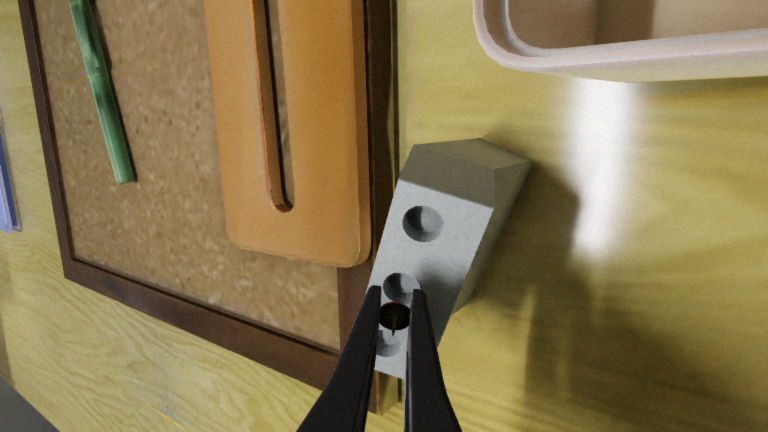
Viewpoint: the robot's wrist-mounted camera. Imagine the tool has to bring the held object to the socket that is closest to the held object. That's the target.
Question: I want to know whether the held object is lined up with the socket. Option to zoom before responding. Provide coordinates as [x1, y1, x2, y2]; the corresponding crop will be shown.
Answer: [350, 260, 460, 370]
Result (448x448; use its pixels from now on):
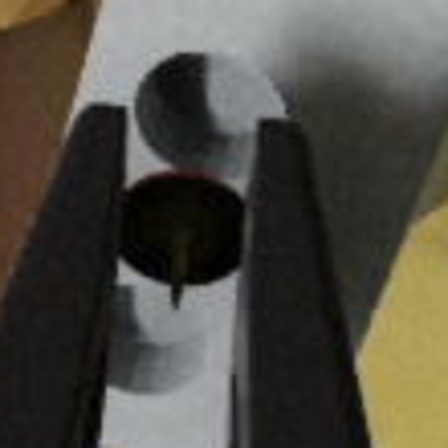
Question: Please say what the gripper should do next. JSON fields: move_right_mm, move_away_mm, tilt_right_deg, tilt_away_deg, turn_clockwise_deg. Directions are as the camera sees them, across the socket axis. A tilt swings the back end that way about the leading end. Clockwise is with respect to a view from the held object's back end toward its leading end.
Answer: {"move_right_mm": 0.0, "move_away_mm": -0.3, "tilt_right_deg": -7, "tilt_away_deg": -1, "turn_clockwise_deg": 0}
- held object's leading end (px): x=184, y=209
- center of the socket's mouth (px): x=210, y=116
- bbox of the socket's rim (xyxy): [133, 51, 287, 180]
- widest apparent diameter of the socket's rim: 156 px
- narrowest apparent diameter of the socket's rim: 125 px
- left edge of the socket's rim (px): x=135, y=95
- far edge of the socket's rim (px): x=193, y=176
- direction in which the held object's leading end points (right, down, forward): [0.08, -0.49, 0.87]
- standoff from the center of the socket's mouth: 12 mm
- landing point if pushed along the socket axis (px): x=209, y=120
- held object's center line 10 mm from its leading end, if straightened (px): x=159, y=298
